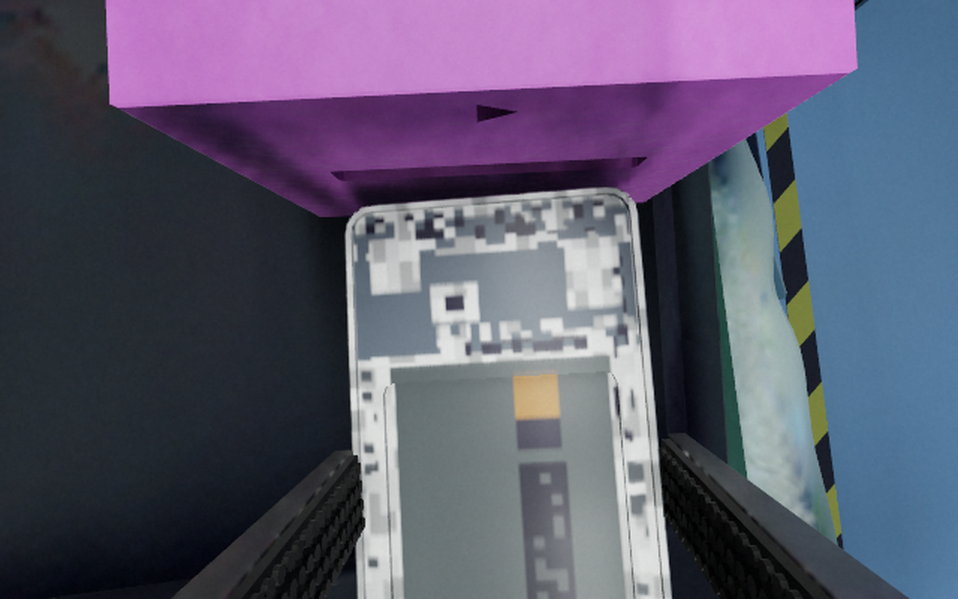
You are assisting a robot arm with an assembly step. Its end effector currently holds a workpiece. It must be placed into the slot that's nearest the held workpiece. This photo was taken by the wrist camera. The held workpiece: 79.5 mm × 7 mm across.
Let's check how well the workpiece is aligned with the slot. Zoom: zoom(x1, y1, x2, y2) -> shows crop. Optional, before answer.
zoom(200, 19, 780, 599)
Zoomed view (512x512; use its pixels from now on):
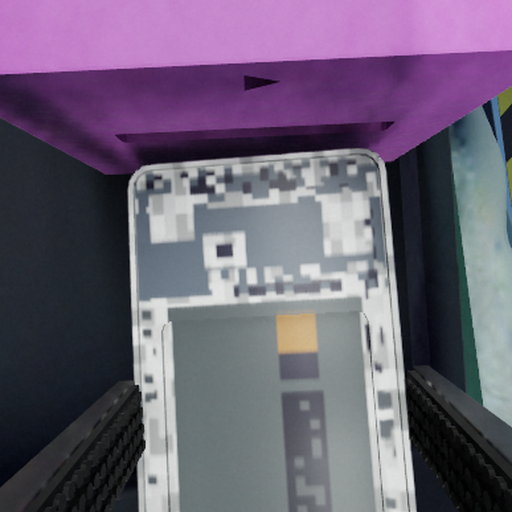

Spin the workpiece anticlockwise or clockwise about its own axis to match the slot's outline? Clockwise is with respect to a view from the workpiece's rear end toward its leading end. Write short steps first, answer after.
Across its leading end, its midline runs from (140, 167) to (370, 148)
Matched to the slot, that would run from (138, 165) to (368, 151)
So it's rolled about 4° anticlockwise
Answer: clockwise

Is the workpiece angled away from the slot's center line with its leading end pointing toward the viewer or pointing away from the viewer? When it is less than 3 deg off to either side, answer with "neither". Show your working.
If it were straight, the workpiece would be seen about 79° from end-on
It's seen about 74° from end-on
Its rear end leans 79 - 74 = 5° toward the viewer, so its leading end points away from the viewer
Answer: away

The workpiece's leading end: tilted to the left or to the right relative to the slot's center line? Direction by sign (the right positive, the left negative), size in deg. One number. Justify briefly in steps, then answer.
Leading end at (253, 158)
50 mm back along its center line: (263, 319)
If it were straight, that would be at (260, 317)
The difference has a component of 2.4 px to the right
At about 3.25 px/mm, that's 2.4 / 3.25 = 0.7 mm
Its rear end leans asin(0.7 / 50) = 1° that way, so its leading end points to the left
Answer: -1

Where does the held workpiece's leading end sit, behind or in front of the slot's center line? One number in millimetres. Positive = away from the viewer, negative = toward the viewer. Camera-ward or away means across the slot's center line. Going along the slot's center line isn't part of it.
3.3

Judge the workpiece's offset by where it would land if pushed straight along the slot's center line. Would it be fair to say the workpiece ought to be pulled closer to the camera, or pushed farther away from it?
pulled
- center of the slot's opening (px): (254, 132)
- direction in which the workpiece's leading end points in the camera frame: [-0.06, -0.99, 0.09]
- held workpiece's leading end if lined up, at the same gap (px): (255, 155)
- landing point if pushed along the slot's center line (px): (252, 135)
